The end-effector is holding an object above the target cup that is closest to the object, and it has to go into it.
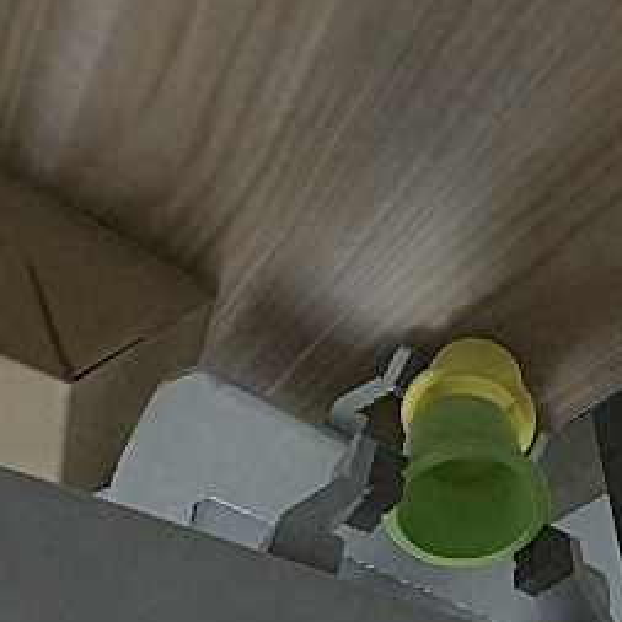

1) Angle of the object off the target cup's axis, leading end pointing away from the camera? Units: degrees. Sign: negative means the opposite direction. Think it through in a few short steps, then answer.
If it were straight, the object would be seen about 37° from end-on
It's seen about 35° from end-on
Its back end leans 37 - 35 = 2° closer to the camera, so its leading end points farther from the camera
=> 2

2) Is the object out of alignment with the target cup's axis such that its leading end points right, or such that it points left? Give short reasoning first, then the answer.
Leading end at (461, 440)
30 mm back along its center line: (466, 496)
If it were straight, that would be at (450, 498)
The difference has a component of 14.7 px right
At about 3.22 px/mm, that's 14.7 / 3.22 = 4.6 mm
Its back end leans asin(4.6 / 30) = 9° that way, so its leading end points left
=> left

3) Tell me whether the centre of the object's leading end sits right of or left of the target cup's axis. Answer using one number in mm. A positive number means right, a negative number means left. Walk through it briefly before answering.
Leading end at (461, 440), target cup at (468, 424)
Gap along the axis ≈ 21.2 mm
Pushed straight in, it lands at (466, 409)
Its miss has a component of 3.9 px left
Scale that way ≈ 2.5 px/mm
Offset = 3.9 / 2.5 = 1.6 mm
=> -1.6

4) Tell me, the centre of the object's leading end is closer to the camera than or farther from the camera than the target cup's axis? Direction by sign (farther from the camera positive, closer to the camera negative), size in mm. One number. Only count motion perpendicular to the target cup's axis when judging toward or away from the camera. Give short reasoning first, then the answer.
Leading end at (461, 440), target cup at (468, 424)
Gap along the axis ≈ 21.2 mm
Pushed straight in, it lands at (466, 409)
Its miss has a component of 14.6 px closer to the camera
Scale that way ≈ 2.08 px/mm
Offset = 14.6 / 2.08 = 7.0 mm
=> -7.0
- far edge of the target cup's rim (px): (460, 465)
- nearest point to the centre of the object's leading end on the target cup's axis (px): (462, 456)
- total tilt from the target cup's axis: 9°
